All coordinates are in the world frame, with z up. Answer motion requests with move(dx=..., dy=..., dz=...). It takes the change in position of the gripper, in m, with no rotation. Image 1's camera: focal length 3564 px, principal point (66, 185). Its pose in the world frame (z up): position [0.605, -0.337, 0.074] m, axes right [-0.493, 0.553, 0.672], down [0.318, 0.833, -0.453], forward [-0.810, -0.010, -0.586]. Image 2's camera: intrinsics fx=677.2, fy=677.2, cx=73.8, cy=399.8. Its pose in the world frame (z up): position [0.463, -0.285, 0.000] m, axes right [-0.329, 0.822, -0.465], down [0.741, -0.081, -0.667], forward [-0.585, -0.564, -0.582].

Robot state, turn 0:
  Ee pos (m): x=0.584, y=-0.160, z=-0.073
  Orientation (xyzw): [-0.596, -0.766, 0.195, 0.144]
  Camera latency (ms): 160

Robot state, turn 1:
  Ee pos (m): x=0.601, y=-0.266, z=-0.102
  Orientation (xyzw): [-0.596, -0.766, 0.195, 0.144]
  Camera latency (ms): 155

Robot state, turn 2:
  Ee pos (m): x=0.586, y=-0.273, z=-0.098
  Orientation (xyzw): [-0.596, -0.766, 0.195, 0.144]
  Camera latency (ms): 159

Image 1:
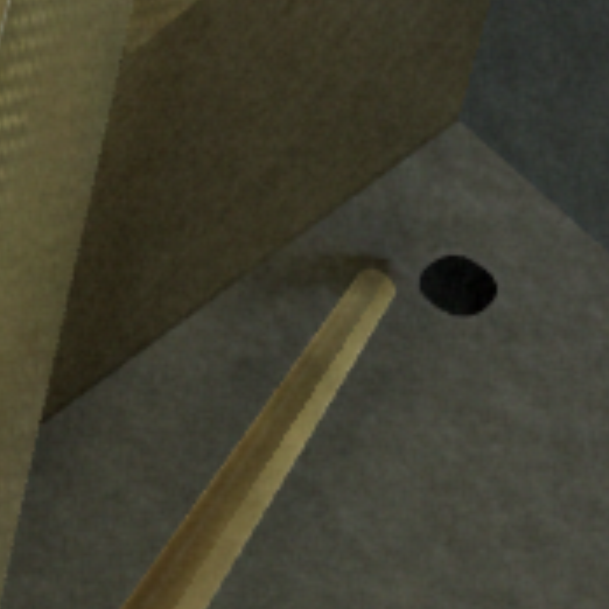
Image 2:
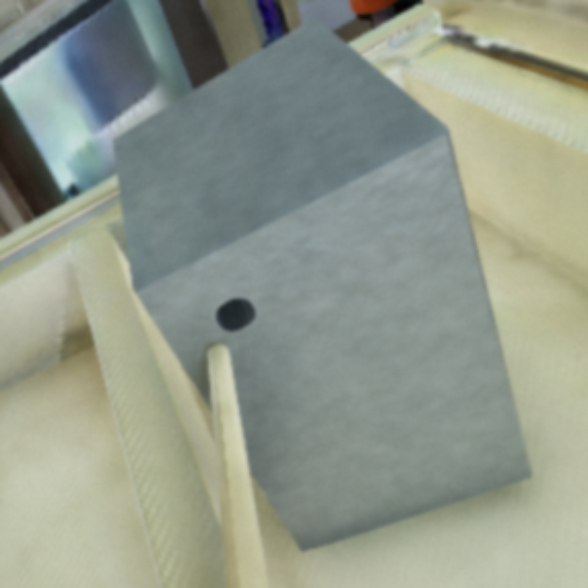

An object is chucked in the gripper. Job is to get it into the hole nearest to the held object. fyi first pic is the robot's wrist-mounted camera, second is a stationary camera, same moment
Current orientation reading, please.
[-0.596, -0.766, 0.195, 0.144]

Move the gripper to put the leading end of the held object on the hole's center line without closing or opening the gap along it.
move(dx=-0.002, dy=0.004, dz=0.004)

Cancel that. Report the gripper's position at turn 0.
x=0.584, y=-0.160, z=-0.073

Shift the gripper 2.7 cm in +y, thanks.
move(dx=0.000, dy=0.027, dz=0.000)
